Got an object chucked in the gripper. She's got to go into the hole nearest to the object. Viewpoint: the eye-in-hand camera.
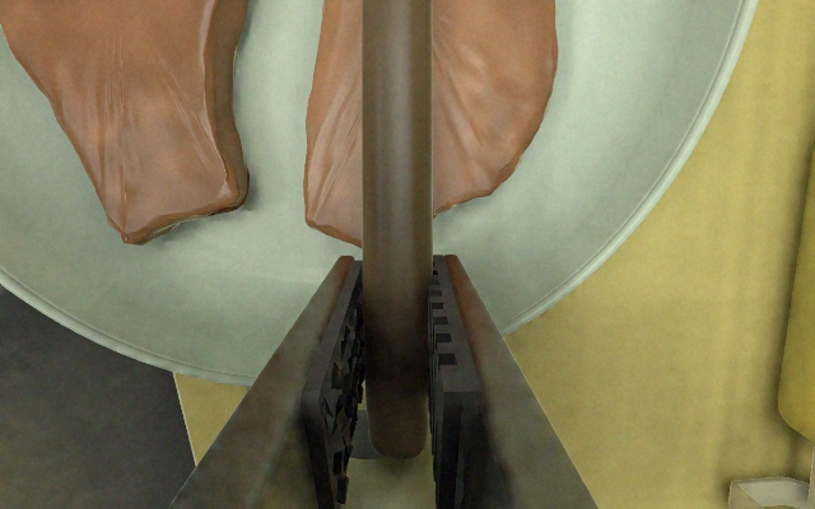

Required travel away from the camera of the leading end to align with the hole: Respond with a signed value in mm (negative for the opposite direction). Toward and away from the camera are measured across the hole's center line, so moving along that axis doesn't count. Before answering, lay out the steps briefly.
Leading end at [398, 446], hole at [364, 432]
Gap along the axis ≈ 0.5 mm
Pushed straight in, it lands at [398, 448]
Its miss has a component of 17.4 px toward the camera
Scale that way ≈ 3.29 px/mm
Offset = 17.4 / 3.29 = 5.3 mm
So: 5.3

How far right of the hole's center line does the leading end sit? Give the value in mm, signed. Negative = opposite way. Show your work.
Leading end at [398, 446], hole at [364, 432]
Gap along the axis ≈ 0.5 mm
Pushed straight in, it lands at [398, 448]
Its miss has a component of 34.2 px right
Scale that way ≈ 4.29 px/mm
Offset = 34.2 / 4.29 = 8.0 mm
So: 8.0

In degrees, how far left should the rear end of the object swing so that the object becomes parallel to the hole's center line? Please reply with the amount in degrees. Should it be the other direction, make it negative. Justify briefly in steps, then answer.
Leading end at [398, 446]
50 mm back along its center line: [397, 228]
If it were straight, that would be at [401, 226]
The difference has a component of 5.7 px left
At about 5.24 px/mm, that's 5.7 / 5.24 = 1.1 mm
Its rear end leans asin(1.1 / 50) = 1° that way, so its leading end points right
So: -1

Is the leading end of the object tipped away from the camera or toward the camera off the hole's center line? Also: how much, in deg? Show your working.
If it were straight, the object would be seen about 48° from end-on
It's seen about 43° from end-on
Its rear end leans 48 - 43 = 5° toward the camera, so its leading end points away from the camera
So: 5 deg away
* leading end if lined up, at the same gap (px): [364, 430]
